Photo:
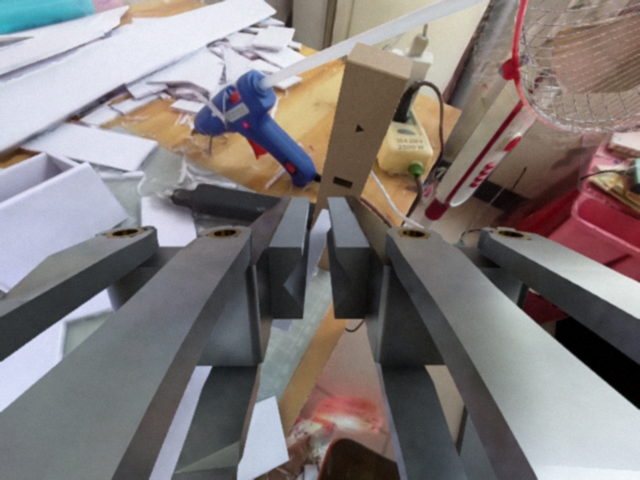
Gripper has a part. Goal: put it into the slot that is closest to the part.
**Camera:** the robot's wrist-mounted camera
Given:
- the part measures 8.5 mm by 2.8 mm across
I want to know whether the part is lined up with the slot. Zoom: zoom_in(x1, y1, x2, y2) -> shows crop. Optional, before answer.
zoom_in(270, 160, 400, 290)
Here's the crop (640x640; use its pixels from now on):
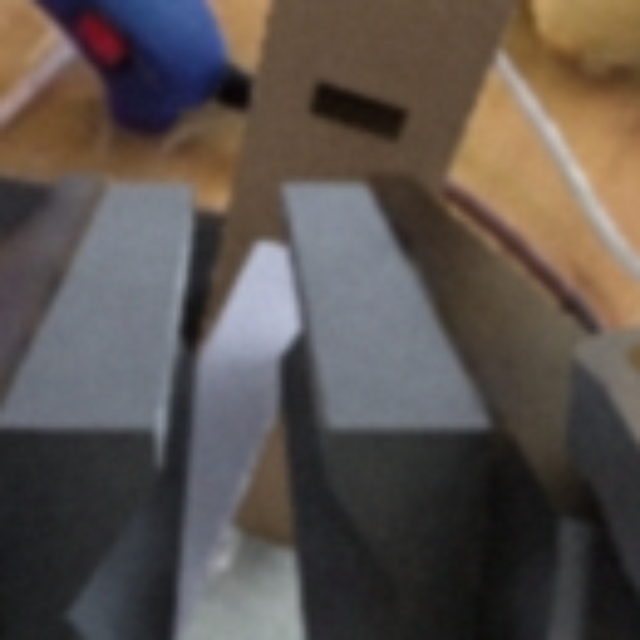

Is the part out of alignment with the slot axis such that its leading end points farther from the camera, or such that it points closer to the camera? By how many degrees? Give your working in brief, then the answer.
If it were straight, the part would be seen about 49° from end-on
It's seen about 42° from end-on
Its back end leans 49 - 42 = 7° closer to the camera, so its leading end points farther from the camera
Answer: Farther, 7 deg

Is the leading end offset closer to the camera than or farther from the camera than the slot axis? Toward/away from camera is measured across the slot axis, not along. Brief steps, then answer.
Leading end at (295, 258), slot at (357, 111)
Gap along the axis ≈ 19.1 mm
Pushed straight in, it lands at (342, 136)
Its miss has a component of 28.7 px farther from the camera
Scale that way ≈ 6.74 px/mm
Offset = 28.7 / 6.74 = 4.3 mm
Answer: Farther

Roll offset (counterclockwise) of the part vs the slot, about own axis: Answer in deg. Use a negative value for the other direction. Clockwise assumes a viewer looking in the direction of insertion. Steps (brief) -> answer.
Across its leading end, its midline runs from (256, 249) to (335, 267)
Matched to the slot, that would run from (257, 244) to (334, 272)
So it's rolled about 9° counterclockwise
Answer: 9

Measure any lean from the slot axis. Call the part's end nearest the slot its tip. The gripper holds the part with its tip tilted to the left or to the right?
The tip is tilted to the right.

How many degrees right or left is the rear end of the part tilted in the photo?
2° left.
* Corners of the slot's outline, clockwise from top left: (315, 79), (408, 110), (397, 142), (307, 112)
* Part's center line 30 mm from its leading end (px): (201, 465)
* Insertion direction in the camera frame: [0.29, -0.77, 0.56]
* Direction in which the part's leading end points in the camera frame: [0.30, -0.68, 0.66]
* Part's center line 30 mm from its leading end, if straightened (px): (206, 493)
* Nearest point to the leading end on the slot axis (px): (310, 234)
